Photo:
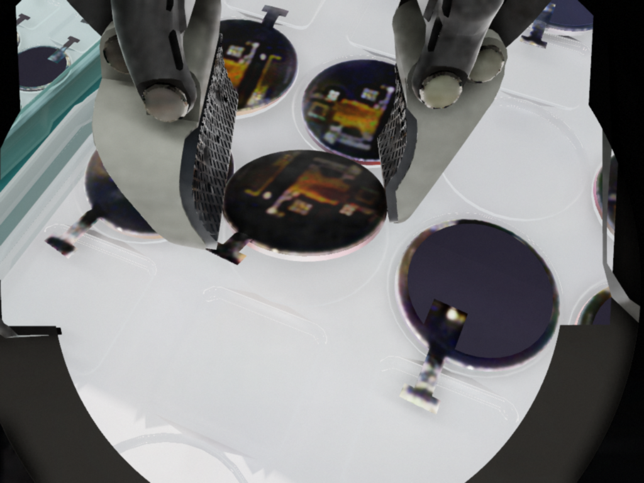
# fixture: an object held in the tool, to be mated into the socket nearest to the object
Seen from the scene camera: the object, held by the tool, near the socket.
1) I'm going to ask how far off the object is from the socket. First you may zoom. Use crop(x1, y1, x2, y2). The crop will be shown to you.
crop(210, 110, 500, 400)
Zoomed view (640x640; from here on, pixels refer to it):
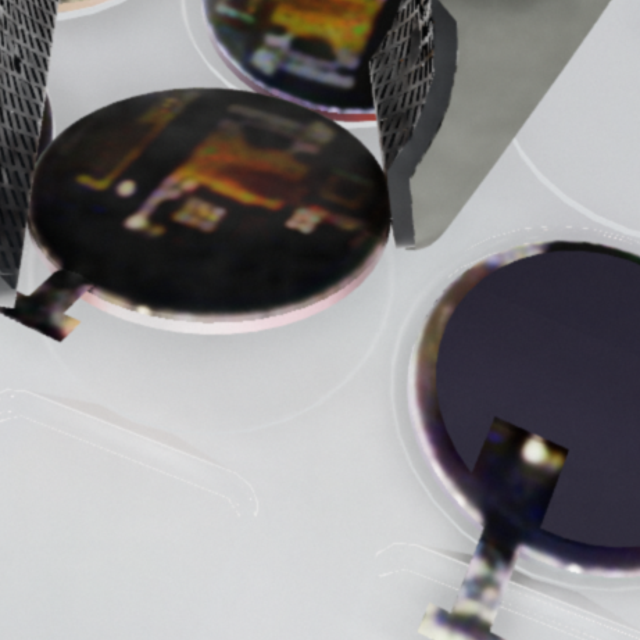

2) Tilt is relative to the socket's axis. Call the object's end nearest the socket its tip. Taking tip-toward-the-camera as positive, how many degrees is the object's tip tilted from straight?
18 degrees

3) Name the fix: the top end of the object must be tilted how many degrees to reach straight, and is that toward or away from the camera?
18 degrees toward the camera

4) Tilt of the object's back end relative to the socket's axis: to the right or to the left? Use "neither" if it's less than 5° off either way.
neither

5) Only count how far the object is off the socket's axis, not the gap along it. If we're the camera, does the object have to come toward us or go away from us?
toward us

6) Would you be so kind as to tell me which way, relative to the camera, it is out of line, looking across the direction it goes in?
Away from the camera

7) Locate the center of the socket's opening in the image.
(210, 264)

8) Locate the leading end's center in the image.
(209, 207)

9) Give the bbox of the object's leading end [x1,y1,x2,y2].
[28, 104, 389, 337]

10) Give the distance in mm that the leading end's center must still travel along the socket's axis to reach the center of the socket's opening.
9.1 mm

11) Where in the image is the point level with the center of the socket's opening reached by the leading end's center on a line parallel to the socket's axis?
(209, 244)

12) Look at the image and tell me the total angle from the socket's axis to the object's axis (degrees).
18°
